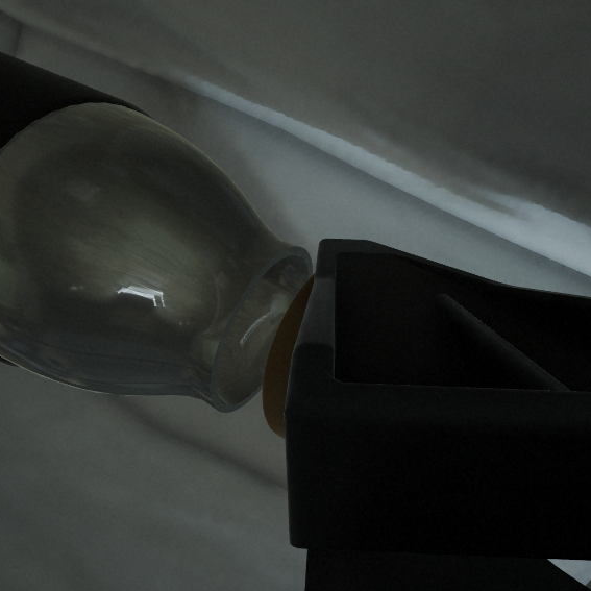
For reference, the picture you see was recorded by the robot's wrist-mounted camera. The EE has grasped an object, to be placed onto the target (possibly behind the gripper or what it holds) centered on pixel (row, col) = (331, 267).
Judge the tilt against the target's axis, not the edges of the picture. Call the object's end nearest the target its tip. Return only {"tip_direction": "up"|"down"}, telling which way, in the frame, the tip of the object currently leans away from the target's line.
{"tip_direction": "down"}
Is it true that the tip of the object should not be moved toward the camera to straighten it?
No
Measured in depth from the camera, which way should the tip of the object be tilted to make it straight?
Toward the camera
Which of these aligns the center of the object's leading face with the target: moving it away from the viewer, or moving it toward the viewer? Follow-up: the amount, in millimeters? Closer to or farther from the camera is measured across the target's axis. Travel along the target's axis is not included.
18.6 mm toward
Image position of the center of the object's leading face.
[323, 346]
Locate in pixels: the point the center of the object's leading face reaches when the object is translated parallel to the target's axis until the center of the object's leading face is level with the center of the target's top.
[295, 332]
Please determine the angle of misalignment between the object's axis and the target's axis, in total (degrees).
12
